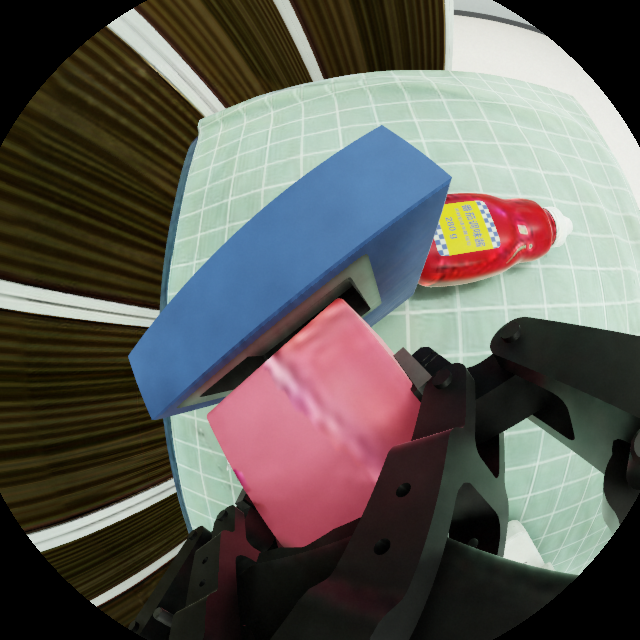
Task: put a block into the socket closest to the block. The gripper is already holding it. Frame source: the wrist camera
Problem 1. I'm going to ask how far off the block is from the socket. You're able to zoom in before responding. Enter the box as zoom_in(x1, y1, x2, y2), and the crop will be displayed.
zoom_in(140, 220, 480, 560)
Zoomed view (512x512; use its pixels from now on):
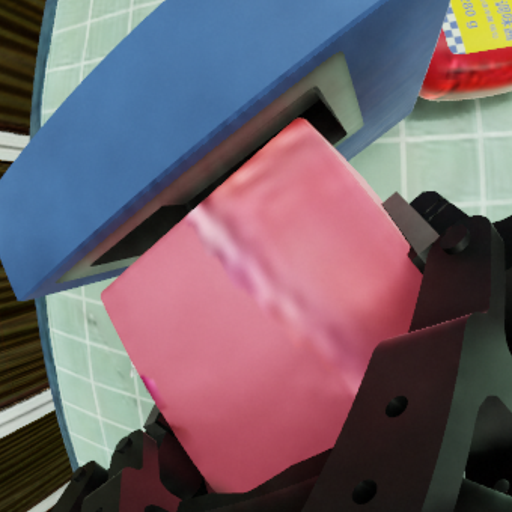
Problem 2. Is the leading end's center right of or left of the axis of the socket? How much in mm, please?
left, 4.3 mm
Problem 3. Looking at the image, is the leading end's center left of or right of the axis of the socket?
left
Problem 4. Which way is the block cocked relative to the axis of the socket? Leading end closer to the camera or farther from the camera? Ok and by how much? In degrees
farther, 11°
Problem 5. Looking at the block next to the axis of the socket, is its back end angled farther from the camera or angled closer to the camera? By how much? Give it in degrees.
closer, 11°
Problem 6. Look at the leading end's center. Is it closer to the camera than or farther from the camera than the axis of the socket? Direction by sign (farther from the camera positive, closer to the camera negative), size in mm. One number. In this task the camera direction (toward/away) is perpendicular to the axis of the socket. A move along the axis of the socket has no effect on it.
+3.7
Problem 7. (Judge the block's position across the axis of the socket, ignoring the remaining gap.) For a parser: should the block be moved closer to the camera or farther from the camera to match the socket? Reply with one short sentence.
It should be moved closer to the camera.
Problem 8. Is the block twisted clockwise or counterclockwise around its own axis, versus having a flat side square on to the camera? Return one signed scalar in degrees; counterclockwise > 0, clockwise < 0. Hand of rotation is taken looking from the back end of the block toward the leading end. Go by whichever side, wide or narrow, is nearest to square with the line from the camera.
+20
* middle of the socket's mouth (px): [241, 190]
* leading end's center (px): [248, 226]
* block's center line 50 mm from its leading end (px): [343, 361]
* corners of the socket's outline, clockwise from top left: [86, 267], [316, 84], [347, 134], [206, 239]
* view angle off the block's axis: 72°
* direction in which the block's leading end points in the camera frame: [-0.55, -0.72, 0.42]
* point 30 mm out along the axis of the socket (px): [296, 272]
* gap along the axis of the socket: 9.9 mm
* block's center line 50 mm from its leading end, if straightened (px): [338, 356]
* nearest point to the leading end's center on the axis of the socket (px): [259, 217]
